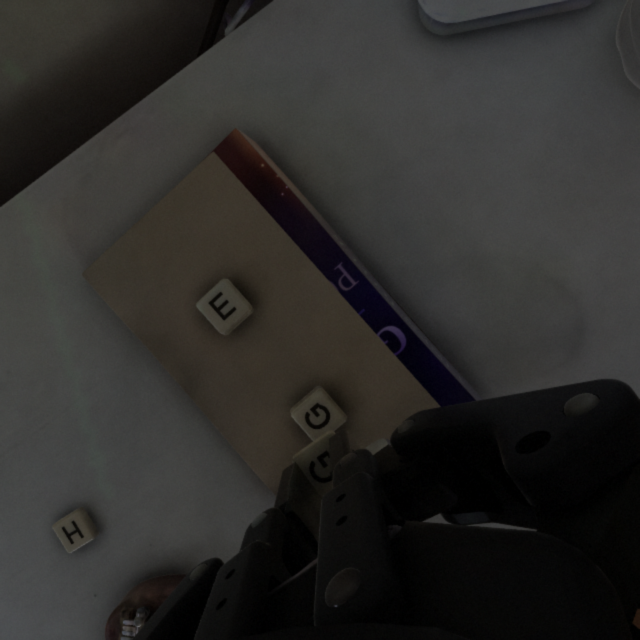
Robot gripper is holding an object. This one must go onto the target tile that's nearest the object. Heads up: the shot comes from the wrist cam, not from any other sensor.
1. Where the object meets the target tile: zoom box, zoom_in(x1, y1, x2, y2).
zoom_in(250, 330, 430, 510)
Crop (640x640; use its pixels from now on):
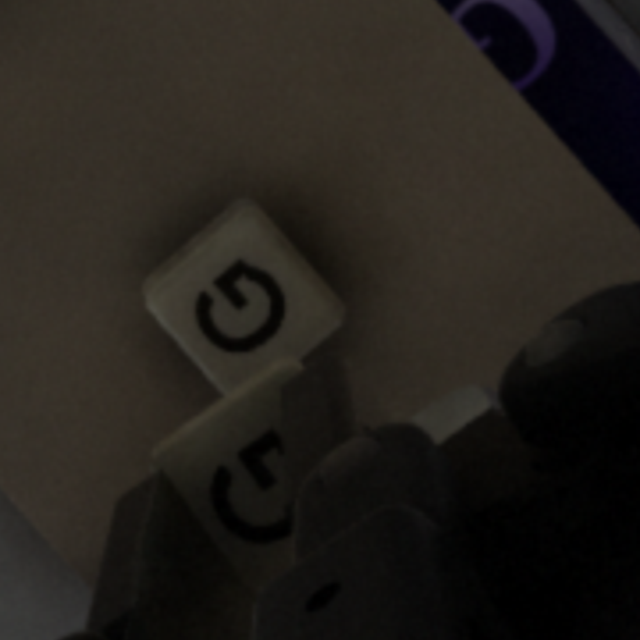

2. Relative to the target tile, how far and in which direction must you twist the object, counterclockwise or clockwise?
Twist it 5.6° counterclockwise.

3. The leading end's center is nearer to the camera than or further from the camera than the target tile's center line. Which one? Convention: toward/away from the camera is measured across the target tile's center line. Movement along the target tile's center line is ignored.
Further

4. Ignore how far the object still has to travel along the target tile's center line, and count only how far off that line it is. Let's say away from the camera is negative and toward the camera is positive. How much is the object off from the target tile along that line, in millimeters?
-7.3 mm

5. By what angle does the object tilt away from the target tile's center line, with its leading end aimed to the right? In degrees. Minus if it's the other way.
-3.9

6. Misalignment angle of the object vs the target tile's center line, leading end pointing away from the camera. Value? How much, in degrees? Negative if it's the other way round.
1.4

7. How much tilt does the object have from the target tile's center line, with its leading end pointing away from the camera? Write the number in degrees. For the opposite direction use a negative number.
1.4

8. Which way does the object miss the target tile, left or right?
right
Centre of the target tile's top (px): (244, 311)
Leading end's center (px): (270, 471)
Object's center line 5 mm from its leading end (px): (271, 488)
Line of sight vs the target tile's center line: 15.7 deg
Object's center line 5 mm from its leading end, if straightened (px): (268, 489)
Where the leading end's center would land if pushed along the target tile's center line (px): (283, 376)
